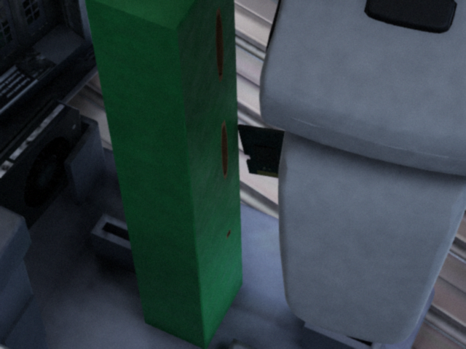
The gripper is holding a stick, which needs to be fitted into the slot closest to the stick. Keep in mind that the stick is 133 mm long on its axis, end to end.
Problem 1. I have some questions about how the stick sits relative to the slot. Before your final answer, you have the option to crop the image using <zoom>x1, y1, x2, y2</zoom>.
<zoom>200, 100, 320, 220</zoom>
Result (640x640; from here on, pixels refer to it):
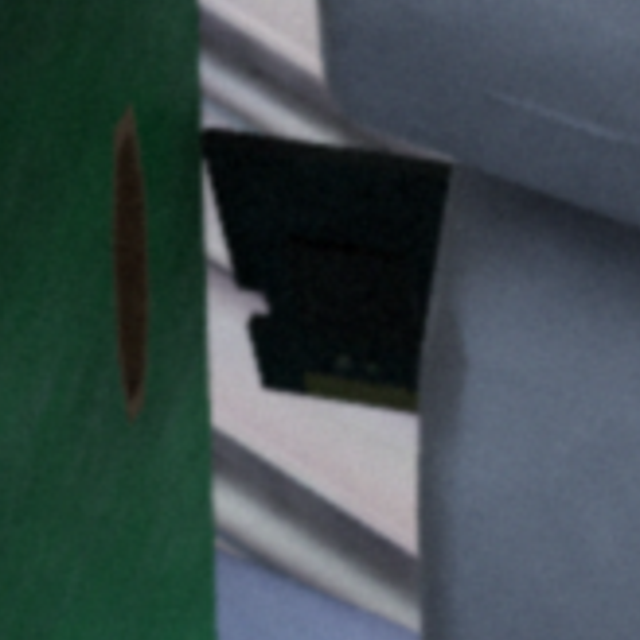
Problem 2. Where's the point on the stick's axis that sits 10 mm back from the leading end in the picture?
(360, 282)
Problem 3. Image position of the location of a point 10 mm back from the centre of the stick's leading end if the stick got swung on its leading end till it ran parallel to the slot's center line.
(354, 308)
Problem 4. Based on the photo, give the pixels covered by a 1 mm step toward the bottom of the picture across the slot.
13.8
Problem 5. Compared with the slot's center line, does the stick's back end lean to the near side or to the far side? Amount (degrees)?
near side, 4 degrees
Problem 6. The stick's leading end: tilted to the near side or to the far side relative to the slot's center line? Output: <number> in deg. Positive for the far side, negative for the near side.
4
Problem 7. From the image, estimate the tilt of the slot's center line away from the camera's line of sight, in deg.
74 degrees
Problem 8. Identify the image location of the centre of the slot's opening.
(130, 269)
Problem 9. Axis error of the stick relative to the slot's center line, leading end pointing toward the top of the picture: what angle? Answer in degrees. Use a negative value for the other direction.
-11
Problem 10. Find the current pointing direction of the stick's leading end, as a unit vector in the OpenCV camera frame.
[-0.93, -0.16, 0.32]
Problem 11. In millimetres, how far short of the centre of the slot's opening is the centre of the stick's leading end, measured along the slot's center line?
3 mm
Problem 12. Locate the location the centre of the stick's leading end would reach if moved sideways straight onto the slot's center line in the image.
(168, 284)
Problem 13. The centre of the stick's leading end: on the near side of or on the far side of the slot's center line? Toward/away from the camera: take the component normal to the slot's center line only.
far side
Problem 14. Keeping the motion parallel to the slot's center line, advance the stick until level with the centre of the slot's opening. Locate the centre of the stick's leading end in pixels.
(197, 246)
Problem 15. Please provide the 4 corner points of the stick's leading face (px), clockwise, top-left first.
(204, 128), (267, 370), (261, 386), (197, 144)
